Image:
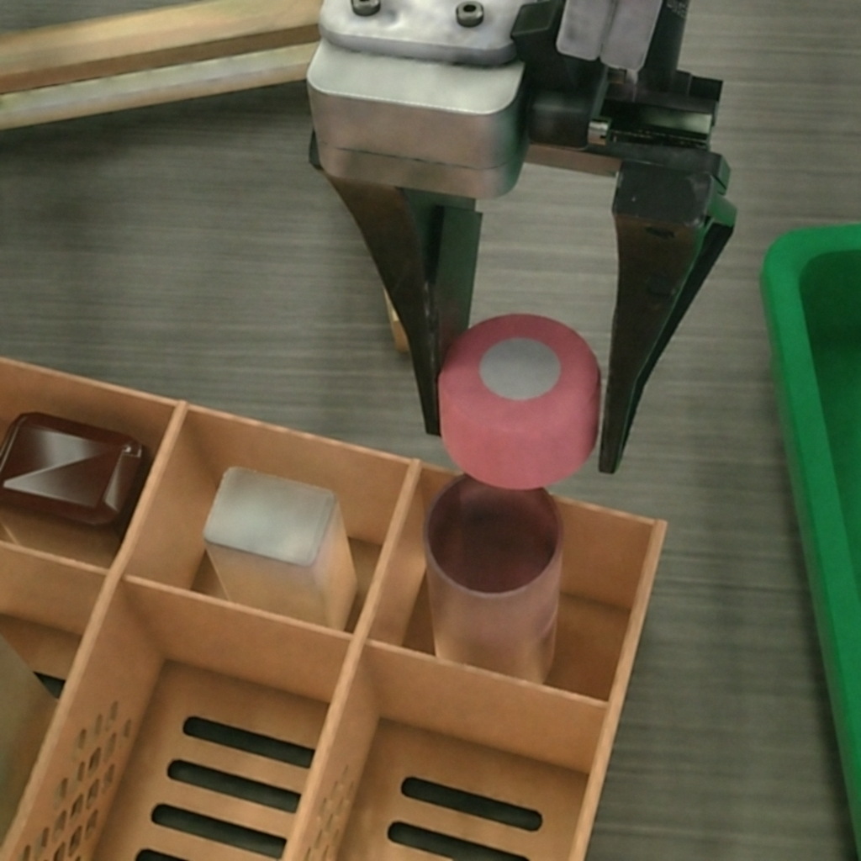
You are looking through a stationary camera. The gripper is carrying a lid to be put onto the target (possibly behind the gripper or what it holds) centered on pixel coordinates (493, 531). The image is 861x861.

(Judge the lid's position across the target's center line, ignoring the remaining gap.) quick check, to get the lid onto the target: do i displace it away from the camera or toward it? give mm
toward the camera, 19.8 mm
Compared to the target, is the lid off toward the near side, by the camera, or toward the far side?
Toward the far side, 19.8 mm.
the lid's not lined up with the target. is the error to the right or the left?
to the right
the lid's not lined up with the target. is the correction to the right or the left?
to the left
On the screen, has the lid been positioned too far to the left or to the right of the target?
It has been positioned too far to the right.
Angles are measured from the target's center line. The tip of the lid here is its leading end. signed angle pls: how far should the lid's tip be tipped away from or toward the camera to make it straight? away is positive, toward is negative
+13°
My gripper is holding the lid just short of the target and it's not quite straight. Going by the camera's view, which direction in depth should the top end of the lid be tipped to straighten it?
Toward the camera
